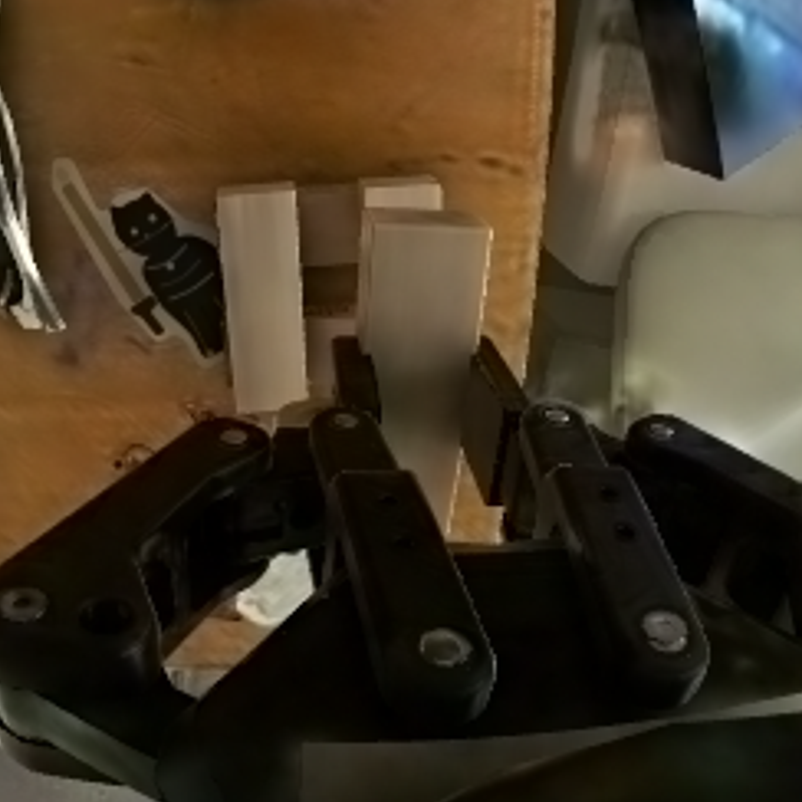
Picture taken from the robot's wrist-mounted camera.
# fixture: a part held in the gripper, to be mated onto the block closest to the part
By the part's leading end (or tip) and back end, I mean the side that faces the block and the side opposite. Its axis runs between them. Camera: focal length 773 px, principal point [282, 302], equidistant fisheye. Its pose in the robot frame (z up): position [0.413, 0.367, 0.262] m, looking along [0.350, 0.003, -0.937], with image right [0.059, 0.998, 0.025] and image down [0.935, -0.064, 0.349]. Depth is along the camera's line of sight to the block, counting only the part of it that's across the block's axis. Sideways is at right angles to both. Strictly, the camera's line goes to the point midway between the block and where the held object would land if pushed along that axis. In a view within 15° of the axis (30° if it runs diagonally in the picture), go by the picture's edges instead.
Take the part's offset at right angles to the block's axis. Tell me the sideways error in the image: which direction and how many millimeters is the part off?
Left, 7.2 mm

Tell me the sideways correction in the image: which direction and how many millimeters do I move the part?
Right, 7.2 mm

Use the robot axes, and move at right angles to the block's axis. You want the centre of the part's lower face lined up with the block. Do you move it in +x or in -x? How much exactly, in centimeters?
+x, 1.15 cm
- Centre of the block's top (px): [403, 299]
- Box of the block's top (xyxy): [362, 183, 442, 405]

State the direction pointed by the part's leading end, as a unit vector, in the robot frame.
[-0.01, 0.01, -1.00]

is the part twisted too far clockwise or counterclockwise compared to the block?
clockwise

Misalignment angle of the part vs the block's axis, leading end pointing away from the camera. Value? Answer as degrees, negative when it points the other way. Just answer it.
0
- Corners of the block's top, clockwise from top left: [362, 187], [442, 183], [439, 399], [367, 405]

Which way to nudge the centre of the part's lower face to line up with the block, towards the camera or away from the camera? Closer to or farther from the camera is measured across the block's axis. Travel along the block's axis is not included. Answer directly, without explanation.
Away

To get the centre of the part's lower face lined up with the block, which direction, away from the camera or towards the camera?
Away
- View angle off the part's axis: 28°

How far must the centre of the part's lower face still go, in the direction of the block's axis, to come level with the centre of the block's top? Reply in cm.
Can't tell exactly from this far: probably 6.50 to 9.10 cm. A closer look would help.

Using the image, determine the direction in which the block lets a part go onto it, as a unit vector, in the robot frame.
[0.00, 0.00, -1.00]
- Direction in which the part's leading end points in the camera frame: [-0.01, -0.36, 0.93]

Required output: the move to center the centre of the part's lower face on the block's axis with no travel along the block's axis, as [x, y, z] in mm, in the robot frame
[11.5, 12.5, 0.0]
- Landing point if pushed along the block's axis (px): [365, 267]
